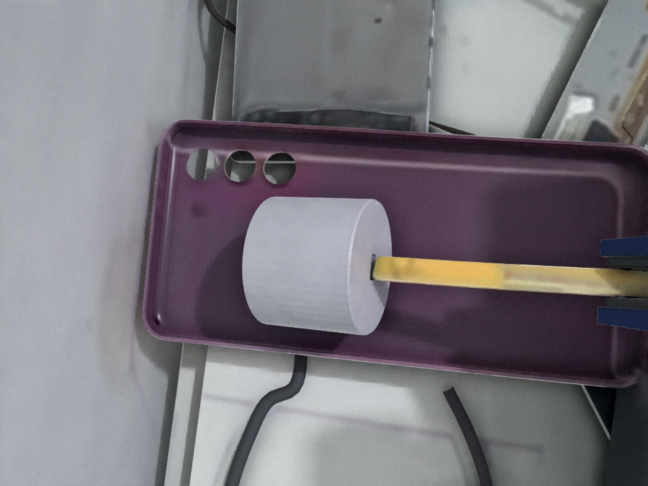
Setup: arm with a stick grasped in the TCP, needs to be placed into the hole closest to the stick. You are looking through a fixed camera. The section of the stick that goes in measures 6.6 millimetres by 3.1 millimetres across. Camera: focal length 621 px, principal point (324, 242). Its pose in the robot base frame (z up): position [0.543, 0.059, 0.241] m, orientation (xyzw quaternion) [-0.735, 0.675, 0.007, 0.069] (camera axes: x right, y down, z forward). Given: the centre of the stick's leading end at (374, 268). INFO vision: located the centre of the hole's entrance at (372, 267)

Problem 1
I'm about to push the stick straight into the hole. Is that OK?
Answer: Not yet. Tilt the stick's rear end 6.6° farther from the camera, pivoting on its leading end. Roll it 5.7° counterclockwise, as seen from its rear end. Then slide it straight in.

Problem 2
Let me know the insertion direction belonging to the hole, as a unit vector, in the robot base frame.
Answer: [0.00, 0.96, -0.28]

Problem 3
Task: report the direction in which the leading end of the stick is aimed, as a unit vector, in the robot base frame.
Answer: [0.00, 0.92, -0.39]

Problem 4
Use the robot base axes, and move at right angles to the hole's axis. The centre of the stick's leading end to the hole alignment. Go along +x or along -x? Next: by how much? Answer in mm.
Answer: 0.3 mm +x

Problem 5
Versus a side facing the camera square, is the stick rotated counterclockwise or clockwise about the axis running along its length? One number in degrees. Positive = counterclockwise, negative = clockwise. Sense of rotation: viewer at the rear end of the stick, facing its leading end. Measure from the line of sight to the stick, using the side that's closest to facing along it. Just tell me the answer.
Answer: -9.8

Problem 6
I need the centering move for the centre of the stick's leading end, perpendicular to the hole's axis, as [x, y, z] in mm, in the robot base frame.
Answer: [0.3, 0.1, 0.5]

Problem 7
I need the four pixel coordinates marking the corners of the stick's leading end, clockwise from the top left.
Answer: (374, 255), (378, 258), (375, 280), (371, 279)

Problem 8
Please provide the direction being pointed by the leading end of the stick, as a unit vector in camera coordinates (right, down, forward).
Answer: [-0.87, -0.04, 0.48]

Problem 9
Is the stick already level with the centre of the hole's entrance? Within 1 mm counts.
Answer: Yes

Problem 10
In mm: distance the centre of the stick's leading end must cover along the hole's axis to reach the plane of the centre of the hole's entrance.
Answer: 0.4 mm

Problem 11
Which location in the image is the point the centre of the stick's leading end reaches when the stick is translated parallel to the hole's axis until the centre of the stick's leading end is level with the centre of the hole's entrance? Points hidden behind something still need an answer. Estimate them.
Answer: (373, 268)
